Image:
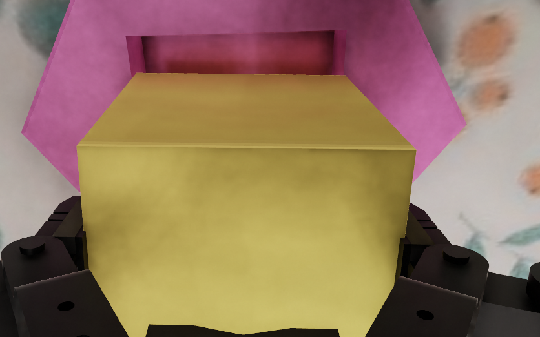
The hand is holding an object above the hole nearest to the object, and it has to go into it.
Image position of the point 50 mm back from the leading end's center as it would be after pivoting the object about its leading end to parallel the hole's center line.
(238, 285)
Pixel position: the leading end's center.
(239, 173)
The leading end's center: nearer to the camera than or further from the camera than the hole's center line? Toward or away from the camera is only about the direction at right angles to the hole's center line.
further
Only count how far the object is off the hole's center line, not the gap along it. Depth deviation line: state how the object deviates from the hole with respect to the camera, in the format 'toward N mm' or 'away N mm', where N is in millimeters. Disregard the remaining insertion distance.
away 13 mm
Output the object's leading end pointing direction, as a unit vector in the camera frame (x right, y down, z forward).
[0.03, -0.32, 0.95]
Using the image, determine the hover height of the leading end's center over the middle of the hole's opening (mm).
9 mm
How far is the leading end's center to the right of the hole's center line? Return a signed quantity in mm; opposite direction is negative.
1
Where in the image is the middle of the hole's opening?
(238, 129)
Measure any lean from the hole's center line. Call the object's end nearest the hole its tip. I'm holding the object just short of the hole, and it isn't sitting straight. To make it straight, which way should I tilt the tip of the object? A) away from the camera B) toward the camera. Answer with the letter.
B
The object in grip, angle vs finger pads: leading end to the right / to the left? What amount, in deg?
0°
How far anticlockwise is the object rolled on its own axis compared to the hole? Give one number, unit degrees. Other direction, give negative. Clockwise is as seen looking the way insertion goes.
-2
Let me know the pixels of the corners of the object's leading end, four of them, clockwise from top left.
(136, 72), (347, 75), (332, 264), (144, 260)
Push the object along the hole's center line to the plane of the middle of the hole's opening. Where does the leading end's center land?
(239, 158)
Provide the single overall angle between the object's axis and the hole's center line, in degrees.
14°
